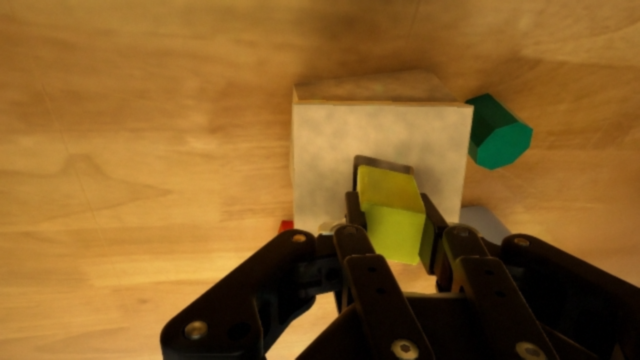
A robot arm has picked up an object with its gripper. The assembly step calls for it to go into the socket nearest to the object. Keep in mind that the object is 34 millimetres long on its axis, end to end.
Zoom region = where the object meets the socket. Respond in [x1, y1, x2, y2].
[300, 130, 430, 260]
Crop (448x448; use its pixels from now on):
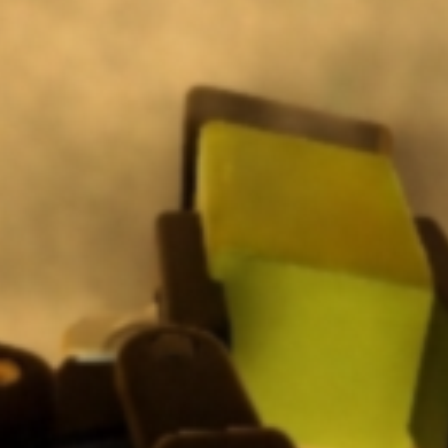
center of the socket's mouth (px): (283, 203)
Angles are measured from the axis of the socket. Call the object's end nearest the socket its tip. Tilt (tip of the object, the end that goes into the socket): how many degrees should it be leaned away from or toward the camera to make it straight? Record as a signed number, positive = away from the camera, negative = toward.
13°
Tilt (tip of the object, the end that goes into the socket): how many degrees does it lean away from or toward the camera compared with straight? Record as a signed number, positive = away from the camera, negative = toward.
-13°
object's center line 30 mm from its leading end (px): (313, 344)
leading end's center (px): (287, 219)
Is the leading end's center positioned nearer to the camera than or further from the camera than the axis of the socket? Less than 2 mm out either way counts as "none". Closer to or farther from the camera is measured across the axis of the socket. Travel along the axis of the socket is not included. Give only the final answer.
none
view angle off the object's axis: 33°
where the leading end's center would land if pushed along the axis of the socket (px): (282, 202)
